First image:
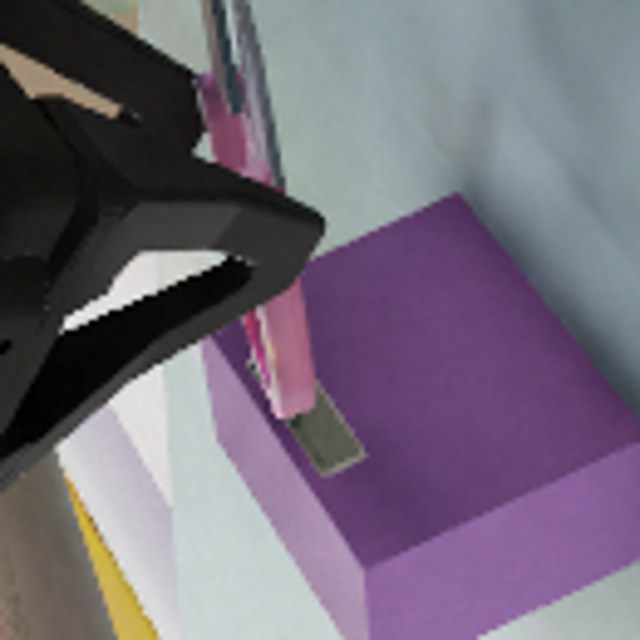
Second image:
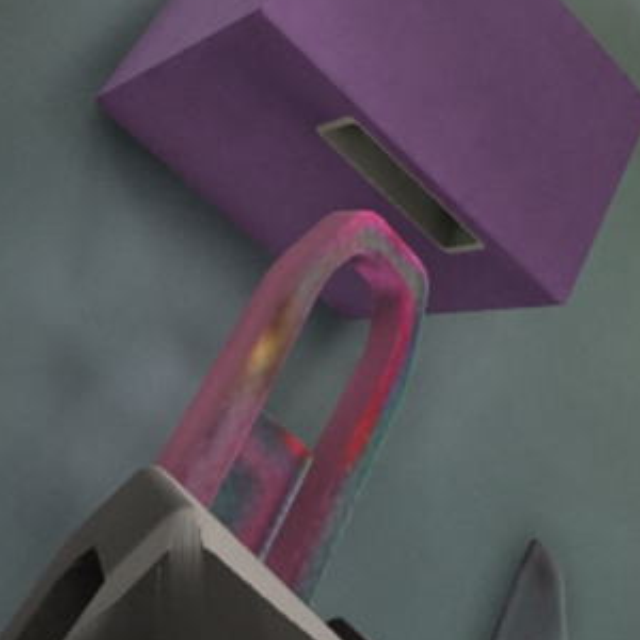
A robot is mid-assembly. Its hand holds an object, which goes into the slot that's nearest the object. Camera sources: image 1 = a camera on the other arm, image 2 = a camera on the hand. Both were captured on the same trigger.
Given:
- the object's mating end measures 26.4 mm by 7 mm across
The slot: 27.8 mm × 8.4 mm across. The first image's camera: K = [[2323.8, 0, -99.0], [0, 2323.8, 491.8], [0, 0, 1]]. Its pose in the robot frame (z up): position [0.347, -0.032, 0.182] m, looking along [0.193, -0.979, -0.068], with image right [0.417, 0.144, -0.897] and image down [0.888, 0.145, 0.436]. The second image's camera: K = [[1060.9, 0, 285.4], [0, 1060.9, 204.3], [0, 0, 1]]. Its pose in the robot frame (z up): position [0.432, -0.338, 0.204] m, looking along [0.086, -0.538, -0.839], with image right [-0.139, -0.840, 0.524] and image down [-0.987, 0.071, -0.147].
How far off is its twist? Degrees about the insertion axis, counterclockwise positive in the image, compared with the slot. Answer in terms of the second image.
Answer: -10.4

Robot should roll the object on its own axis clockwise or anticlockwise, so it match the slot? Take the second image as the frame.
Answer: anticlockwise

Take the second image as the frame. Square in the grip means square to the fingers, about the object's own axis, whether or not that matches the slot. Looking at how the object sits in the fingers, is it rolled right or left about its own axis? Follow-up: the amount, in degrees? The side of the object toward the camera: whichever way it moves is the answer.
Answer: 15.1 deg right

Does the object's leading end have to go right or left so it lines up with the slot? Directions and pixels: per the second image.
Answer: left

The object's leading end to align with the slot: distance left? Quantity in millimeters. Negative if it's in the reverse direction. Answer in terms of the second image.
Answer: 1.5

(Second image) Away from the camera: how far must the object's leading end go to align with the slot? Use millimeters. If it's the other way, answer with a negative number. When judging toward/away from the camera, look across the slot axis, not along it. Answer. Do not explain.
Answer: 3.4

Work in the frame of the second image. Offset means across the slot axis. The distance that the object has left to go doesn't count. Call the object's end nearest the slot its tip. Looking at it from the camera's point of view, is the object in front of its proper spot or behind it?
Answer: front

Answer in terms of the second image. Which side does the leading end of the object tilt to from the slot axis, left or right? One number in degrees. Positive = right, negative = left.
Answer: -1.6

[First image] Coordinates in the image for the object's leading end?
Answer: (283, 383)

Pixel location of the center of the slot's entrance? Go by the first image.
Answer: (305, 407)

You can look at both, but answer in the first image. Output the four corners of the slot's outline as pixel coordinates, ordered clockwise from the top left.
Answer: (249, 364), (290, 345), (363, 452), (321, 472)

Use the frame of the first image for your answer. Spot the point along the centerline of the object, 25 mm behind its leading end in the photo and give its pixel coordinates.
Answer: (268, 295)

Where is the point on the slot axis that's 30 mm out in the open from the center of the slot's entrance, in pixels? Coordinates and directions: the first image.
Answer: (293, 305)

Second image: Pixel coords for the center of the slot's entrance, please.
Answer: (401, 188)

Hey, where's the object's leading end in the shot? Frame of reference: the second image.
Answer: (385, 239)

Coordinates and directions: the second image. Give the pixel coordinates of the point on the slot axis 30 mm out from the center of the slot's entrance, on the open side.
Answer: (307, 357)

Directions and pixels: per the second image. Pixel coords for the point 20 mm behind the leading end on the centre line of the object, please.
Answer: (324, 359)

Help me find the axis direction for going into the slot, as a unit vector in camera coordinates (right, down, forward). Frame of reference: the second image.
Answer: [0.47, -0.77, 0.43]

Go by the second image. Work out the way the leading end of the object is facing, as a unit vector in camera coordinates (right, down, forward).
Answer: [0.45, -0.78, 0.44]

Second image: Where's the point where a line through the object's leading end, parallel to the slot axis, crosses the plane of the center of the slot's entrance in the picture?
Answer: (416, 183)

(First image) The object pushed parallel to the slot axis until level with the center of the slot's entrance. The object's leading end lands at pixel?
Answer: (288, 417)

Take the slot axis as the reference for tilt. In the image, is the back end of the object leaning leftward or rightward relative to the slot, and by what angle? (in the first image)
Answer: Leftward, 1.6°
